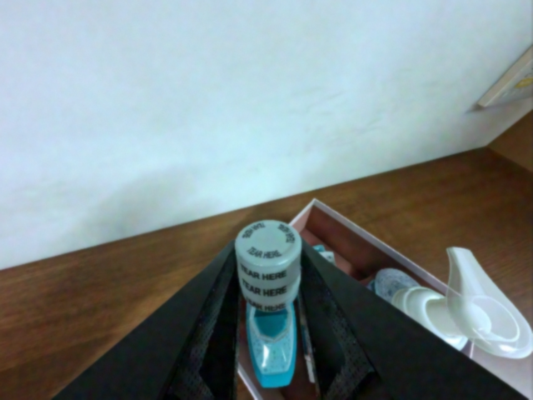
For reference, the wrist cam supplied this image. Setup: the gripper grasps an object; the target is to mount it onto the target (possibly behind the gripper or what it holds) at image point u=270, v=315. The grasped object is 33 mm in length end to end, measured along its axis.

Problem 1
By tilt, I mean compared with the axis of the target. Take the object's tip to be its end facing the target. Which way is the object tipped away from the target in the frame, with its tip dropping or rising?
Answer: dropping
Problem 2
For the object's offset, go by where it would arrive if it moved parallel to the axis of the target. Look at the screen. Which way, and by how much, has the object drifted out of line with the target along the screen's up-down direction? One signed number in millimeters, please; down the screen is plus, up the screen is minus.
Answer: -14.7 mm
